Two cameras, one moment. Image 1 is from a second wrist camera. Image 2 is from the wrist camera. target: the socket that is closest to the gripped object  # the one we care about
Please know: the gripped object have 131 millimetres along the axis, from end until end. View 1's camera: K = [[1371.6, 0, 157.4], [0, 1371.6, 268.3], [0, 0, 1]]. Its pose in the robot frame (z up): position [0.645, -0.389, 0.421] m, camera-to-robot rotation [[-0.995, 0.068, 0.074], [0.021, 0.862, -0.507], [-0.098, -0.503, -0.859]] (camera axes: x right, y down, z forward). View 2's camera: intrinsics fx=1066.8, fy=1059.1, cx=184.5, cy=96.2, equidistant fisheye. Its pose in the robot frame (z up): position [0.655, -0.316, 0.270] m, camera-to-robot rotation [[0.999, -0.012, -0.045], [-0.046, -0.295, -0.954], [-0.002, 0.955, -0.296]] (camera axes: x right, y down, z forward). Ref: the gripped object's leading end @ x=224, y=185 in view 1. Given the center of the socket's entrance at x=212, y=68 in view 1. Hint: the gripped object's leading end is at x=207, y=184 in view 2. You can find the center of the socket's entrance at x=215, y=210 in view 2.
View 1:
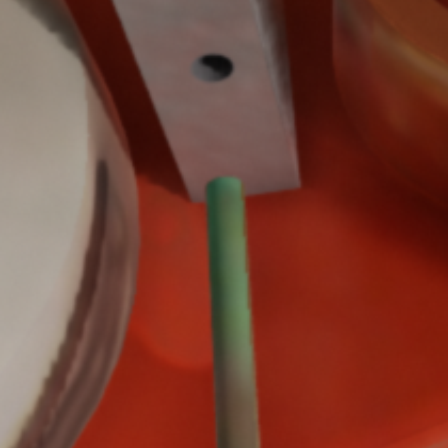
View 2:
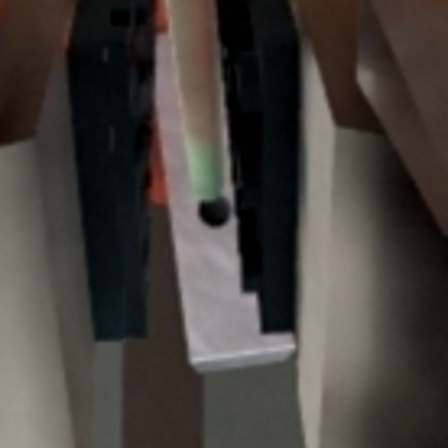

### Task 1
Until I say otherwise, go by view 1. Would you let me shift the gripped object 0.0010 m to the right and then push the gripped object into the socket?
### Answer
No. That move goes the wrong way. Tilt the gripped object's back end 4 deg nearer to the camera, pivoting on its leading end. Move the gripped object 0.0010 m to the left. Then push it straight in.
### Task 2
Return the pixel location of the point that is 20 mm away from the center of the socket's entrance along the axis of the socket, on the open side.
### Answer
x=217, y=158
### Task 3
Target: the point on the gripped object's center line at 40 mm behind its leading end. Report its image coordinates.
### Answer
x=236, y=403
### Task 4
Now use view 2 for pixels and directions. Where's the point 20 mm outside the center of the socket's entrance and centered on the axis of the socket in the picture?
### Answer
x=213, y=191
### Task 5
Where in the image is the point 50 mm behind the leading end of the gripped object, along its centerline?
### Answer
x=199, y=93
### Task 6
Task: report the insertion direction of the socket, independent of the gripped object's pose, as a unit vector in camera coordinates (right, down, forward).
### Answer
[0.05, 0.30, 0.95]
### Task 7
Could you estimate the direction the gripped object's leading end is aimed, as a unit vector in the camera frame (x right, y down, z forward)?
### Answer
[0.04, 0.35, 0.93]
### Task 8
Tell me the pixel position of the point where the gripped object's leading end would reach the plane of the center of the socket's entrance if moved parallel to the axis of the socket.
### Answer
x=210, y=208
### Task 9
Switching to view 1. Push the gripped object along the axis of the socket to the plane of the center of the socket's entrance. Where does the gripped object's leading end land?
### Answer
x=218, y=69
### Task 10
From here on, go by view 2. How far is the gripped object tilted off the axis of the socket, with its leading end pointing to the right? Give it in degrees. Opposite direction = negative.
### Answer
0
